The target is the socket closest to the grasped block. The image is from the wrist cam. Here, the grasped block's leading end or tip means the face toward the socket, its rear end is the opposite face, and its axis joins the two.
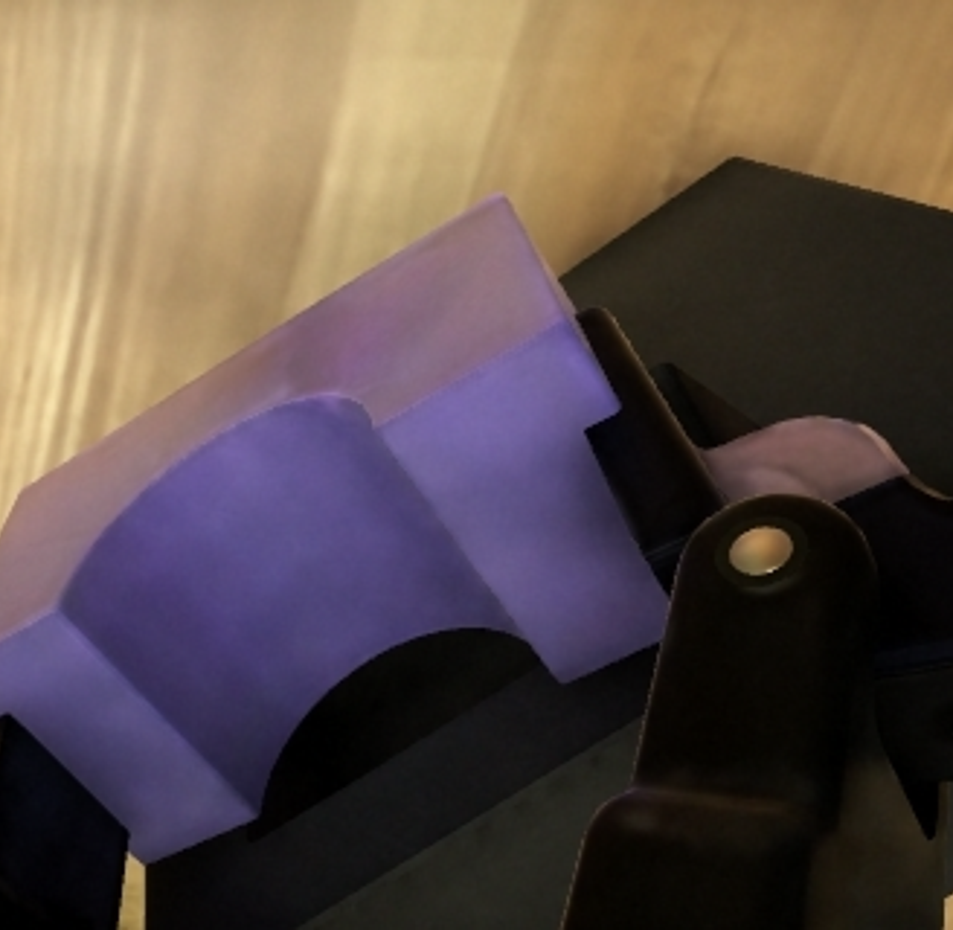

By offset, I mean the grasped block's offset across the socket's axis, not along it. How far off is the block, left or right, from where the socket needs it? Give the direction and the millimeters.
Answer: 12 mm left
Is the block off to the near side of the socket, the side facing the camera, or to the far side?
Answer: near
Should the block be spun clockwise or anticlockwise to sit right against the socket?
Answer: anticlockwise
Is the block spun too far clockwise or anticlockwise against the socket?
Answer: clockwise
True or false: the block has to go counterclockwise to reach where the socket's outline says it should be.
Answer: True.
